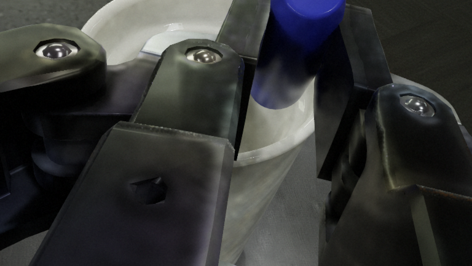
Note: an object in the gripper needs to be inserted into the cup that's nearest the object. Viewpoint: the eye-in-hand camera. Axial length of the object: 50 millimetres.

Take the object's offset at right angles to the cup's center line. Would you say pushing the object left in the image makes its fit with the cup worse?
No

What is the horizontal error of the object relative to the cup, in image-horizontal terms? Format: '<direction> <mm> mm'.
right 23.4 mm

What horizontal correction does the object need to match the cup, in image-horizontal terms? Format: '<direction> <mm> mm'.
left 23.4 mm

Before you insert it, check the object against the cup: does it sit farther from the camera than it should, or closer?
Closer

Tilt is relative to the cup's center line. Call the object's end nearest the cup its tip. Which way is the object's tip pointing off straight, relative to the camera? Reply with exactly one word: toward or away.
away

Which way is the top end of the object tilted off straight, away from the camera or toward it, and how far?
Toward the camera, 25.7 degrees
